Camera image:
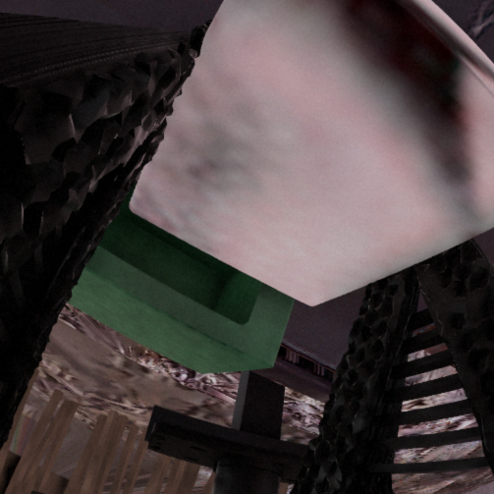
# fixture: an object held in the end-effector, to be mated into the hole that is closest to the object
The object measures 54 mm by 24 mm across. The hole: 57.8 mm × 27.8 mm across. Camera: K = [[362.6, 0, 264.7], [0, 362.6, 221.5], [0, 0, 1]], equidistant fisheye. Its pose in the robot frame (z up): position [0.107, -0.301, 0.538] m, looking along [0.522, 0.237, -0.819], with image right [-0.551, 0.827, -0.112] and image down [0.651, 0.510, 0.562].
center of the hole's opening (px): (172, 232)
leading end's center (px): (238, 226)
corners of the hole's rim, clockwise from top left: (110, 142), (276, 244), (246, 327), (53, 216)
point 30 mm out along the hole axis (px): (211, 175)
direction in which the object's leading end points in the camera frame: [-0.48, 0.40, 0.78]
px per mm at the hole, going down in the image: 3.4
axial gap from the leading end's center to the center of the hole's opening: 9.6 mm
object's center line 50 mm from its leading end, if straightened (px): (369, 105)
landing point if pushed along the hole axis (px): (224, 239)
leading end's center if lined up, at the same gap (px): (182, 217)

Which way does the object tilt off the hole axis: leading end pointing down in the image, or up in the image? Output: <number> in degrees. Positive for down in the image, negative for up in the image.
+1

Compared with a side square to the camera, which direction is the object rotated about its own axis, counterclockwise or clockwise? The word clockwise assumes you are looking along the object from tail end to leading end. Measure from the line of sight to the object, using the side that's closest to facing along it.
counterclockwise

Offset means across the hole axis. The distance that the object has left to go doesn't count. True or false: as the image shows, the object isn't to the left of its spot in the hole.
True

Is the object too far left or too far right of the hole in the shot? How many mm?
Right, 15.2 mm

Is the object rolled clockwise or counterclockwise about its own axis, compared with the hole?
counterclockwise

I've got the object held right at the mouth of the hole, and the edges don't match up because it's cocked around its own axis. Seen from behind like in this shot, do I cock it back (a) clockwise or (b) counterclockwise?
a

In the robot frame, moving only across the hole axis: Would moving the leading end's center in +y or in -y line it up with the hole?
-y

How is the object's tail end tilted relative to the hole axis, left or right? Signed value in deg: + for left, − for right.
-1

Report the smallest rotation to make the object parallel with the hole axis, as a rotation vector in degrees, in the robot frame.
[0, 1, 1]

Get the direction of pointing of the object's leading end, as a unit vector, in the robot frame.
[0.94, -0.01, -0.35]
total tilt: 1°
